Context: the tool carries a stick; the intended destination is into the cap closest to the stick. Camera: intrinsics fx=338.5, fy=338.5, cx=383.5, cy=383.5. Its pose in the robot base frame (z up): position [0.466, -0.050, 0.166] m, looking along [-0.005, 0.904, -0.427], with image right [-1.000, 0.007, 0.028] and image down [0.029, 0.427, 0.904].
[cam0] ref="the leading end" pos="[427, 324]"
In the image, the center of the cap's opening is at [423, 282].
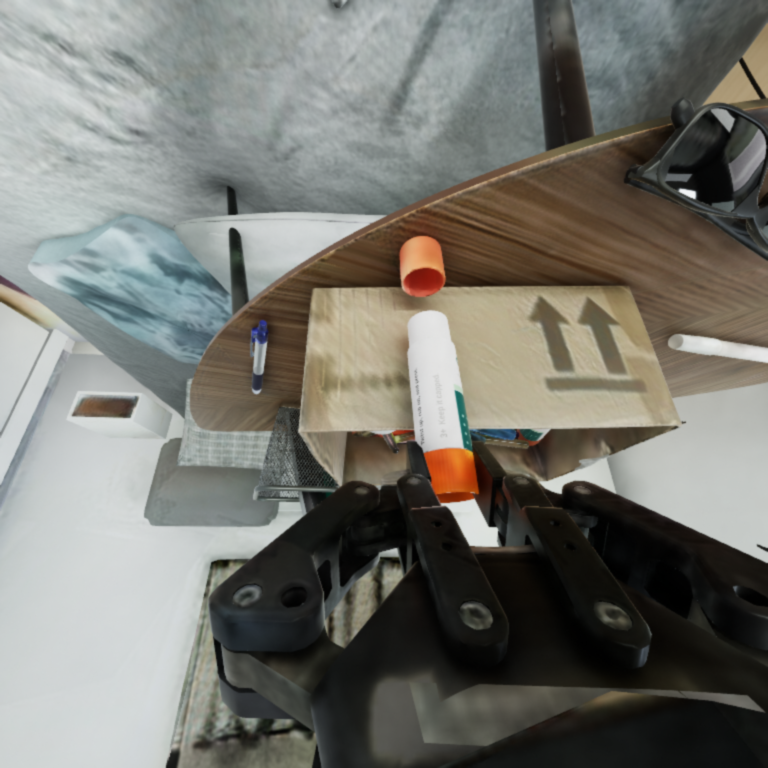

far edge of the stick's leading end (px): [428, 336]
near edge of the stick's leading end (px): [426, 310]
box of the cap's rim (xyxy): [403, 268, 443, 295]
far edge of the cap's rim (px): [424, 295]
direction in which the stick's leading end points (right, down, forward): [-0.04, -0.87, 0.49]

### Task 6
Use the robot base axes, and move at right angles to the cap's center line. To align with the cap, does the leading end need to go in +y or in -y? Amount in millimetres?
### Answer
-y, 7.3 mm

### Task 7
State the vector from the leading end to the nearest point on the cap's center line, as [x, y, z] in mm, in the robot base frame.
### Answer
[1.3, -7.3, 0.0]

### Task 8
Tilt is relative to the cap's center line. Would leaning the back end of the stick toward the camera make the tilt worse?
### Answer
Yes

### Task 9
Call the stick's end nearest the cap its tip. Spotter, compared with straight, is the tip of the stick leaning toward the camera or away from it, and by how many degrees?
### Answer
Away from the camera, 3.8°

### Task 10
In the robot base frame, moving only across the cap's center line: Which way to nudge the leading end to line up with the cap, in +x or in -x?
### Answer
+x

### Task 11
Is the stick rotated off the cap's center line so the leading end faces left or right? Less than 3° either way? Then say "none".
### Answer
none

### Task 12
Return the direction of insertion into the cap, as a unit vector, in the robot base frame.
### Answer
[0.00, 0.00, -1.00]

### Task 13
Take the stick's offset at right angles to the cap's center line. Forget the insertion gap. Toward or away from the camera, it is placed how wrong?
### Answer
Too far away from the camera

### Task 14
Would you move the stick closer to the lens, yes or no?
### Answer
Yes
